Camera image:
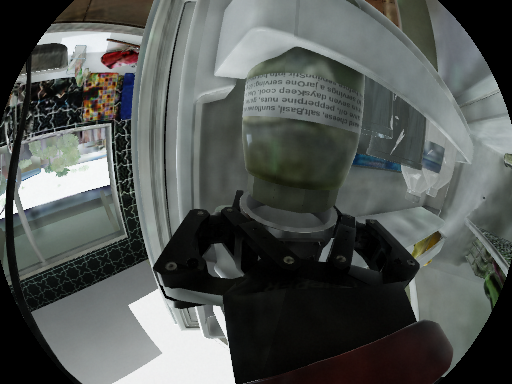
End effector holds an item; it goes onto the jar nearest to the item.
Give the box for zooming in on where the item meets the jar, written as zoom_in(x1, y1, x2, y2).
zoom_in(210, 90, 400, 280)
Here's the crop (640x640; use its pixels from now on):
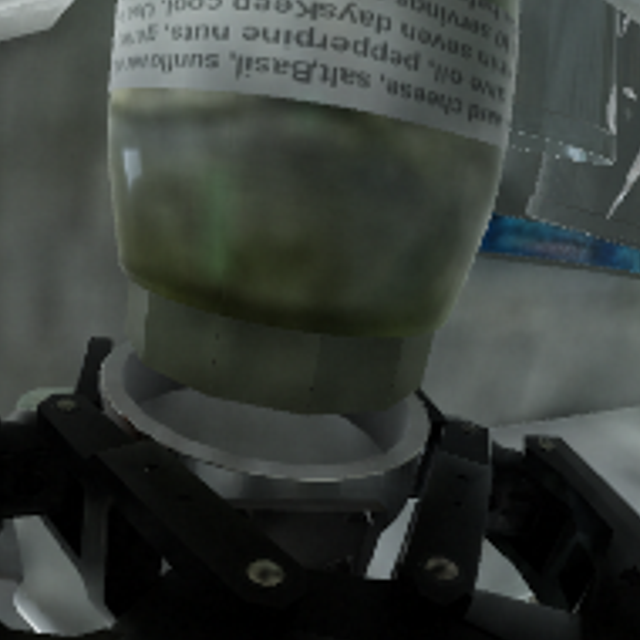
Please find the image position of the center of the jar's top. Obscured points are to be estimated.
(274, 348)
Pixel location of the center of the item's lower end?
(268, 383)
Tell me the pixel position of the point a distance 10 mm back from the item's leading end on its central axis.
(261, 422)
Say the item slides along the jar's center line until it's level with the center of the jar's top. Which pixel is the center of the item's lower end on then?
(273, 357)
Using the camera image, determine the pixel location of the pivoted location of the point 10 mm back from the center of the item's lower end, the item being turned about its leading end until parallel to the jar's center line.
(261, 423)
